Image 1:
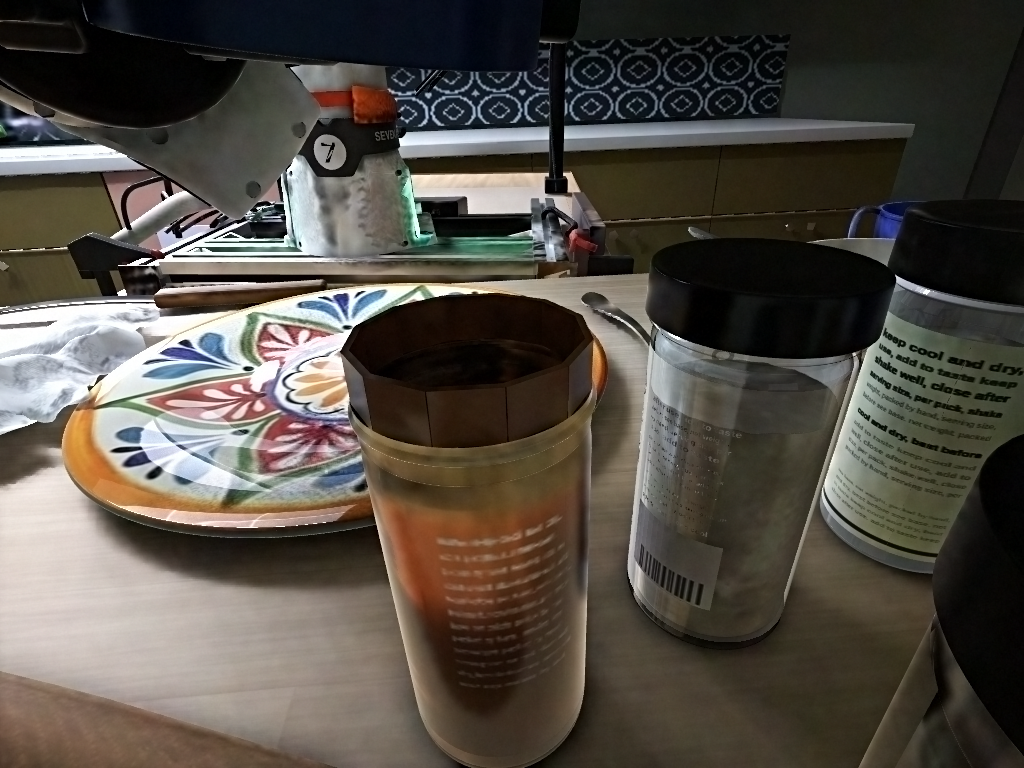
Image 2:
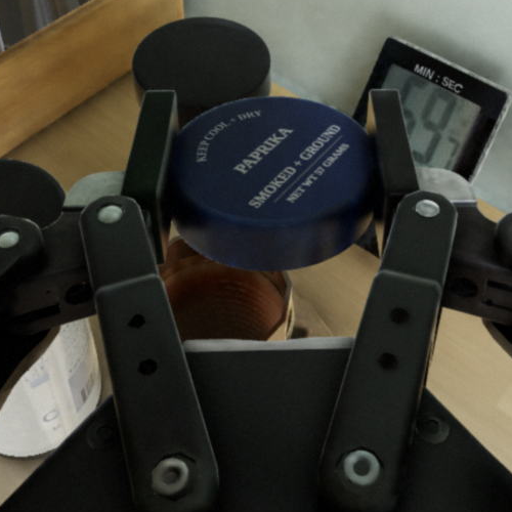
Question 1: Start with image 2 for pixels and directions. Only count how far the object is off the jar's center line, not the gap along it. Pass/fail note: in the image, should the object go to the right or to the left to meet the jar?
To the left
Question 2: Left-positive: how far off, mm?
-15.5 mm
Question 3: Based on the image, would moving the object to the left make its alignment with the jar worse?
No
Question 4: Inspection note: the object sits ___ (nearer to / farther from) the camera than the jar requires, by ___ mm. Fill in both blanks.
Nearer to, 2.6 mm
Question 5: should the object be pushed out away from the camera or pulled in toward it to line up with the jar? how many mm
pushed out away from the camera, 2.6 mm
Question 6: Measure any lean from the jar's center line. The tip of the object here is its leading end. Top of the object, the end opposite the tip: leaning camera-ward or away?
Away
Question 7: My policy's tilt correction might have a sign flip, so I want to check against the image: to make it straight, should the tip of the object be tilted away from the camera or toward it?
The tip should be tilted away from the camera.
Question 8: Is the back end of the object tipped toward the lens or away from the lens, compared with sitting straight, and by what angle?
Away from the lens, 9.9°
